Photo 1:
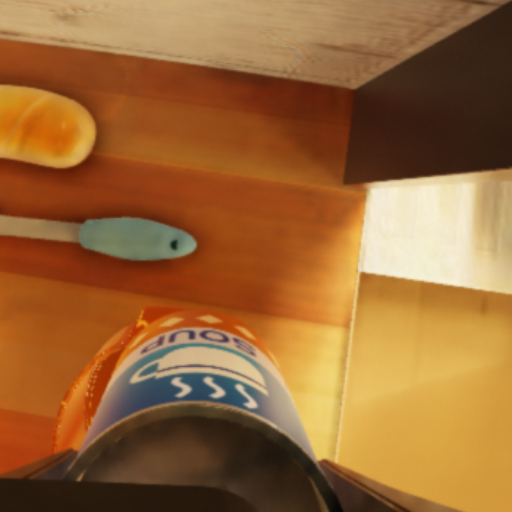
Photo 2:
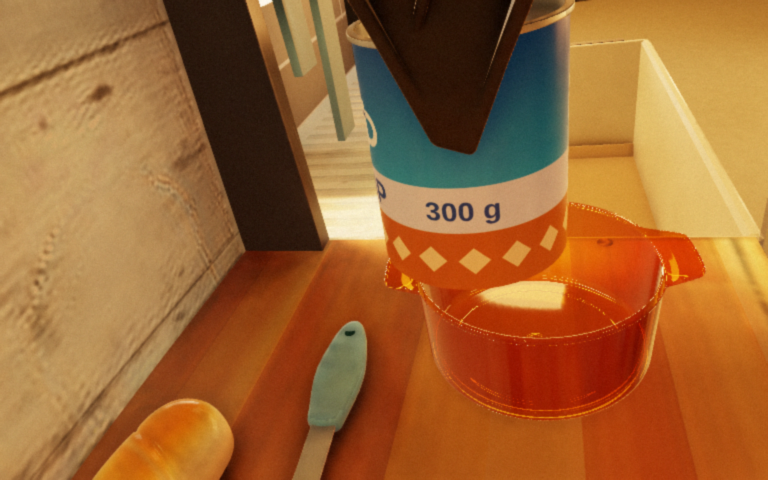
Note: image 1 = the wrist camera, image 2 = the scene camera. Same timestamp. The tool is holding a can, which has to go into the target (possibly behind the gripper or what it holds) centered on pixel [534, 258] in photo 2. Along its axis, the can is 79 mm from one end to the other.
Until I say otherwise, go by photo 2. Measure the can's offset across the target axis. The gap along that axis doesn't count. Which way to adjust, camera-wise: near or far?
Near.
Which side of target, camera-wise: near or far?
Far.
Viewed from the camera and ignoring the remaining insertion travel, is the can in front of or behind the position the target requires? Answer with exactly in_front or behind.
behind
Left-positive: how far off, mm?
20.6 mm
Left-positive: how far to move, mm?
-20.6 mm
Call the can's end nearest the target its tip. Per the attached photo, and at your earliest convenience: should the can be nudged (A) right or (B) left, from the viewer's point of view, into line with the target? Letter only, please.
A
